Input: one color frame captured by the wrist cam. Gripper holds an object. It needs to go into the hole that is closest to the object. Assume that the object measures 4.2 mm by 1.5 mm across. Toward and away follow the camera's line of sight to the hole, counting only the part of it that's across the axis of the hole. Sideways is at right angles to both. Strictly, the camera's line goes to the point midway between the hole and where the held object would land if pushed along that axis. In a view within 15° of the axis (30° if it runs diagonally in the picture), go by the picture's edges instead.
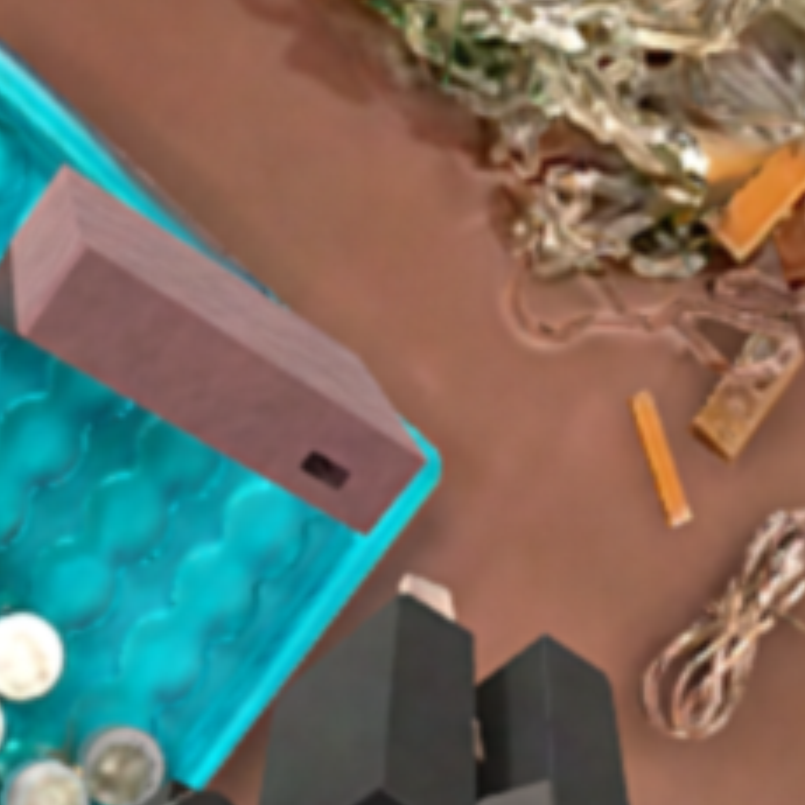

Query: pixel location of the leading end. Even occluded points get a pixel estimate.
(424, 586)

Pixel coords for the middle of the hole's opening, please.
(325, 470)

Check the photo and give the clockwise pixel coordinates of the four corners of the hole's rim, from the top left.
(312, 449), (352, 473), (338, 491), (298, 467)

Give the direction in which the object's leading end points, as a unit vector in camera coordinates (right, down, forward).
[-0.12, -0.53, 0.84]

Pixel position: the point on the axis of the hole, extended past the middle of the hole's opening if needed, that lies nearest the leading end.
(382, 579)

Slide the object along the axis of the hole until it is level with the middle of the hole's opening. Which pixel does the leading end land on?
(362, 478)

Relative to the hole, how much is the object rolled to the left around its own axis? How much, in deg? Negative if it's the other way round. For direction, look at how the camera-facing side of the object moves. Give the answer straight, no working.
12

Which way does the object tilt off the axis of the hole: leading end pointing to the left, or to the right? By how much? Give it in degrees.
Hard to tell from this view: probably between 0° and 37° right. I'd look again from closer, or from another side.

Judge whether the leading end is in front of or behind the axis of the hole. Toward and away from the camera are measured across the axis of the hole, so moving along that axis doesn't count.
Behind
